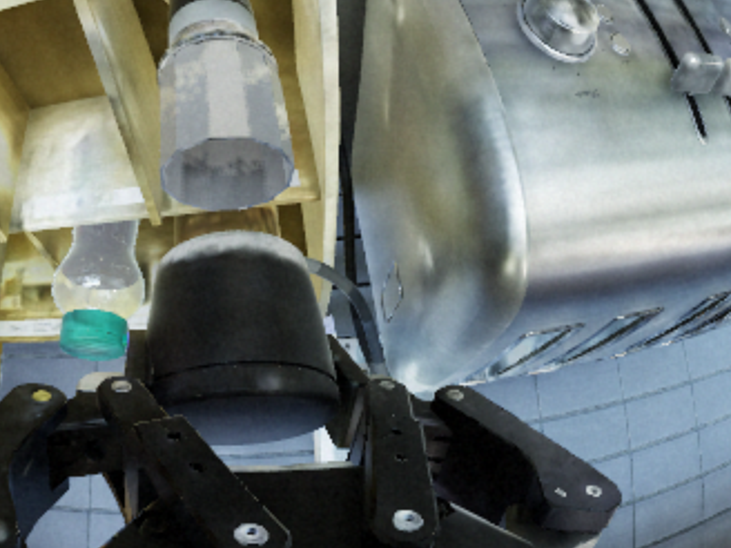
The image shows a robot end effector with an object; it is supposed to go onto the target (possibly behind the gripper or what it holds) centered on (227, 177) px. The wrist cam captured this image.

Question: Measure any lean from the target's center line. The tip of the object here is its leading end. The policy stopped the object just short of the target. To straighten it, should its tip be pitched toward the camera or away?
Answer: Its tip should be pitched toward the camera.

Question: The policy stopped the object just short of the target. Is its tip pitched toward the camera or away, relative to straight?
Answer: Its tip is pitched away from the camera.

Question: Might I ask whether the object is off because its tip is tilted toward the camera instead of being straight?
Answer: No
